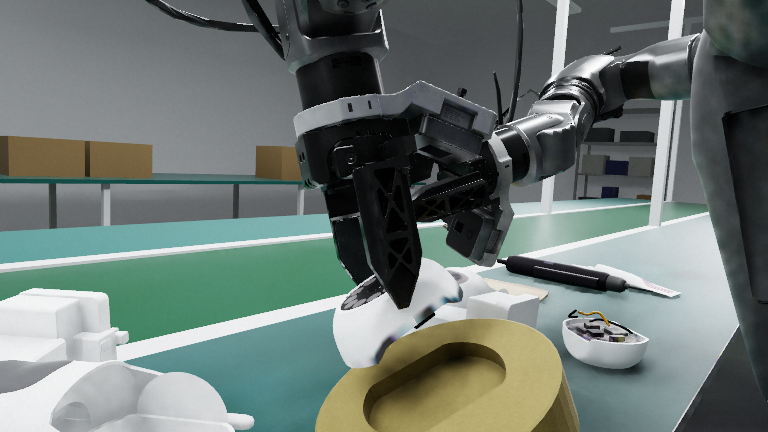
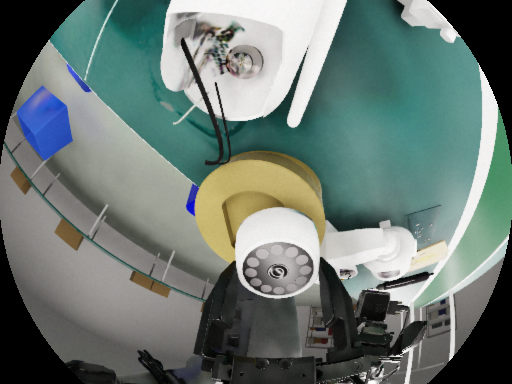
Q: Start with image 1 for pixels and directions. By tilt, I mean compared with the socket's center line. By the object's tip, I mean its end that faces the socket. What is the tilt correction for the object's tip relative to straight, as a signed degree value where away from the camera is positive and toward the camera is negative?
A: +6°
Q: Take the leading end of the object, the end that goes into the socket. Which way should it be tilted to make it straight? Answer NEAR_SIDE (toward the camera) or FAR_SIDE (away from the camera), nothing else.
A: FAR_SIDE
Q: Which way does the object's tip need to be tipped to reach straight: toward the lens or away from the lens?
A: Away from the lens, by 6°.
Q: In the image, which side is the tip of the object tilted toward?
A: Right
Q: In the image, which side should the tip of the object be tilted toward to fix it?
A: Left
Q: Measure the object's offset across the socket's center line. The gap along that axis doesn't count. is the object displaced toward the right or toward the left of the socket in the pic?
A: toward the left
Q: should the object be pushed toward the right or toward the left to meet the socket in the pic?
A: toward the right
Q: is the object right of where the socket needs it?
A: no
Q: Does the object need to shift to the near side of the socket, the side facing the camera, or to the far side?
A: near
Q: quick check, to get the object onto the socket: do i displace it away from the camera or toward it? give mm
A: toward the camera, 28 mm
